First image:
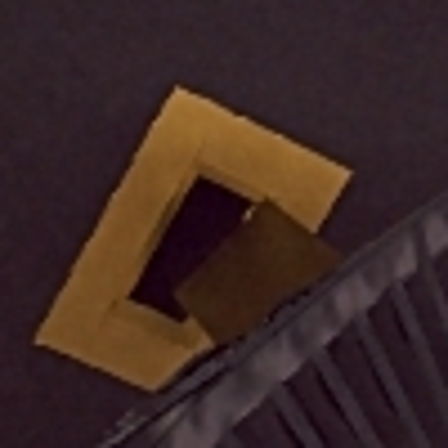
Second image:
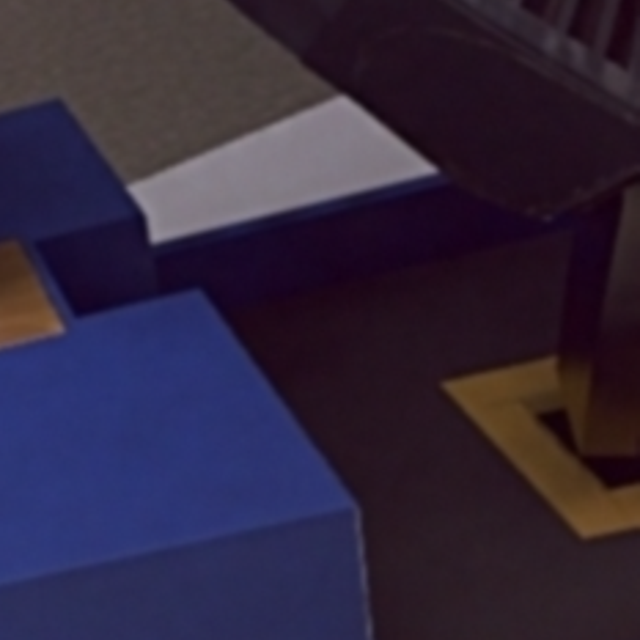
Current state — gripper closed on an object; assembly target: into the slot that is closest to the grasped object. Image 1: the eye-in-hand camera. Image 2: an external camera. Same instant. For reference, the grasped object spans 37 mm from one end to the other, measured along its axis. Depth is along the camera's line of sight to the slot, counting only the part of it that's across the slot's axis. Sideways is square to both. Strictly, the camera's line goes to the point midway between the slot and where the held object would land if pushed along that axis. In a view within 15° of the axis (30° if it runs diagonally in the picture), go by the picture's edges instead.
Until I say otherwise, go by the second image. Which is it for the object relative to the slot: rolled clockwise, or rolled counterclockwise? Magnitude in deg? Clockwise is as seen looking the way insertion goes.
19 degrees clockwise
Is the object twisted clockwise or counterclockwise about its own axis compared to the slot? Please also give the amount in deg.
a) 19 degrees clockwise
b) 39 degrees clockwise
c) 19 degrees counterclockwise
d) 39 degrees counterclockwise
a
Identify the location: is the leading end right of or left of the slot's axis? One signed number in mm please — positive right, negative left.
-1
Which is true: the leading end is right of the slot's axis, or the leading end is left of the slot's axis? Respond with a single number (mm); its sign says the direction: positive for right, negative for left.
-1
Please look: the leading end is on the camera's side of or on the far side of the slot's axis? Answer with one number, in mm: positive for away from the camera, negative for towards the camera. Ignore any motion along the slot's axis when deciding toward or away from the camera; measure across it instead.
-3
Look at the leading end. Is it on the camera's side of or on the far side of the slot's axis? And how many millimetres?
3 mm to the camera's side
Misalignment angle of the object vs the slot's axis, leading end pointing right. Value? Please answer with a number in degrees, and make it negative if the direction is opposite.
-4
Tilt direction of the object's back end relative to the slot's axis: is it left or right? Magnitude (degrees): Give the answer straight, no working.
4 degrees right
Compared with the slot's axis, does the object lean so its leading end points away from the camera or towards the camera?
Away
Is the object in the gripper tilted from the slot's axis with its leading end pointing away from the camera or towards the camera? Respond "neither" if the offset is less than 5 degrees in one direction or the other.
Away
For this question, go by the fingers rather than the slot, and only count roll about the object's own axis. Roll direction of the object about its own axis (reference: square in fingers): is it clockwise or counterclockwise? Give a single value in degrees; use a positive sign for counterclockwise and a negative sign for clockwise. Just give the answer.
-18
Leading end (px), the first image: [237, 262]
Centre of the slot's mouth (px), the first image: [193, 256]
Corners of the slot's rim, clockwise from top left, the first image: [196, 166], [272, 202], [190, 344], [114, 309]
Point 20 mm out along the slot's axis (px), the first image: [235, 355]
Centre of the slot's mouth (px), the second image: [601, 432]
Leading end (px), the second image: [594, 410]
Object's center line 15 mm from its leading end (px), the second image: [606, 292]
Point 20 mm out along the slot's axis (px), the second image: [598, 258]
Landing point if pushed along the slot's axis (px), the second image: [595, 452]
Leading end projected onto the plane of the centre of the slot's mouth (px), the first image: [226, 241]
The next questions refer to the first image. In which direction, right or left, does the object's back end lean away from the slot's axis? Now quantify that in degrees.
7 degrees right
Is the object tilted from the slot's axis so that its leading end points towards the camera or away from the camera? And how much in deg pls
5 degrees away
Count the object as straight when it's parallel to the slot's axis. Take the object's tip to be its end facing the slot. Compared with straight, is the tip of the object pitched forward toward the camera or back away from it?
The tip is pitched back away from the camera.
